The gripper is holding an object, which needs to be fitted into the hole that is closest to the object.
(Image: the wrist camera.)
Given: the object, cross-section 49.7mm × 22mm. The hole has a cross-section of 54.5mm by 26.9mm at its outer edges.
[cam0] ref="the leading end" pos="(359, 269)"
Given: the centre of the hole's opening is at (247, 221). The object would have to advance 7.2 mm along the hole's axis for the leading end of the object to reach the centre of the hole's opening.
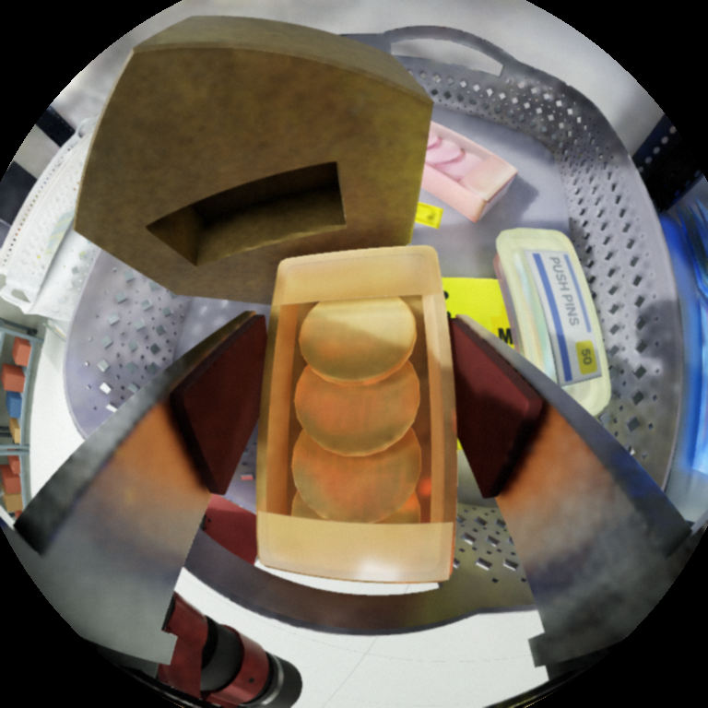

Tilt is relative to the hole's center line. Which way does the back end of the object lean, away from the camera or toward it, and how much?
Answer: Toward the camera, 6 degrees.
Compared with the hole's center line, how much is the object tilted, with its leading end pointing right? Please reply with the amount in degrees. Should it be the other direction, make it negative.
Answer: 9
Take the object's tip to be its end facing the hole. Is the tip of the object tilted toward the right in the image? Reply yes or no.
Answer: yes
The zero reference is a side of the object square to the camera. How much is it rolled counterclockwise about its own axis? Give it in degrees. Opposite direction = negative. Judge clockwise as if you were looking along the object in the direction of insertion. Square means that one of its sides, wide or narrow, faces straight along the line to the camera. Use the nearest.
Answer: 9
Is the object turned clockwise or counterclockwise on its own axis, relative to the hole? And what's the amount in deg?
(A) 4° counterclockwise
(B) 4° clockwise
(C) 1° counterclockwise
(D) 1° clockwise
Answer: A
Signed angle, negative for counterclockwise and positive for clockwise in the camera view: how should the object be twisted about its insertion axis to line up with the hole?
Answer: 4°
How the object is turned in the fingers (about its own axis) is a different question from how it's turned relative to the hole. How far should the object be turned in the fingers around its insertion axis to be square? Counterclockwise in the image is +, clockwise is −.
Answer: -10°
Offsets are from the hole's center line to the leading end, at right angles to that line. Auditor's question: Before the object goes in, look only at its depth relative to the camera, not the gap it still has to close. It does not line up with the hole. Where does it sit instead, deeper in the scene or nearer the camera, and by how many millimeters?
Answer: Deeper in the scene, 22 mm
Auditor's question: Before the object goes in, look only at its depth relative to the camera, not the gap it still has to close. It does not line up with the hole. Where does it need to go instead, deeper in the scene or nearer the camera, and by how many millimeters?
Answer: Nearer the camera, 22 mm
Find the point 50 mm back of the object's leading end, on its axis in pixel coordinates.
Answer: (358, 423)
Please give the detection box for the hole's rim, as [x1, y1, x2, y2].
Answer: [144, 160, 349, 267]
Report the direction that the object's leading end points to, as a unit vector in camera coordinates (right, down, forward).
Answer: [0.01, -0.95, 0.32]
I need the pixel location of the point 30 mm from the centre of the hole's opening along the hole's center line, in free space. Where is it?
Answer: (244, 323)
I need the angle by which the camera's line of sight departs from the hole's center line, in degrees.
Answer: 49°
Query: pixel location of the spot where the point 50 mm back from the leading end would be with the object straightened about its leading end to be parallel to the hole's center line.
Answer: (383, 421)
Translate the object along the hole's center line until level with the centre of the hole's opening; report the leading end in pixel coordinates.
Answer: (356, 251)
